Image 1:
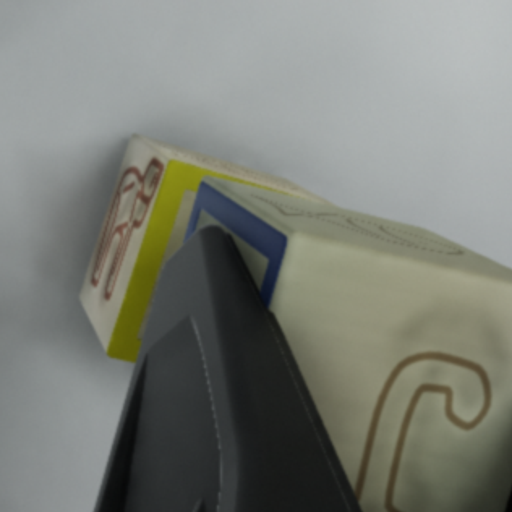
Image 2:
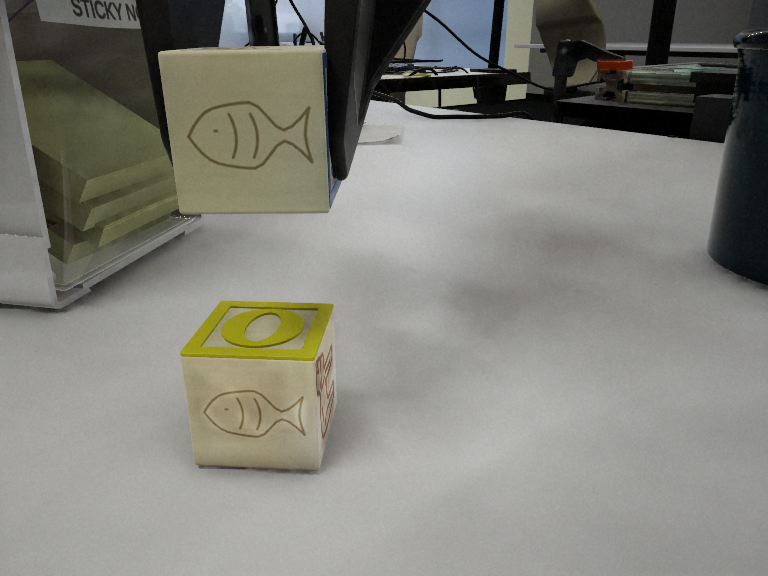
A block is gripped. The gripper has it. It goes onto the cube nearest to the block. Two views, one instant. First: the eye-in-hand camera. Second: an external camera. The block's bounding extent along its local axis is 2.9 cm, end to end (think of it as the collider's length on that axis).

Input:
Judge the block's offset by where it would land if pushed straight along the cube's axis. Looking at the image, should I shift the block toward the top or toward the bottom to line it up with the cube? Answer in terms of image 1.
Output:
Shift it toward the bottom of the image.
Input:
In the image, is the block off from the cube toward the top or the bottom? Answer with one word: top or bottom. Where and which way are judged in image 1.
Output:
top
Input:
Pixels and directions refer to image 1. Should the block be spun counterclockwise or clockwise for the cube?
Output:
Clockwise
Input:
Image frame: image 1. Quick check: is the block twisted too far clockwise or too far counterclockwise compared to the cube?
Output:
counterclockwise
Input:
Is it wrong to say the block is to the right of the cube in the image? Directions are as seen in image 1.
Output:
Yes
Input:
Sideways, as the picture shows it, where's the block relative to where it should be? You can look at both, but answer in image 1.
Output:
Too far left
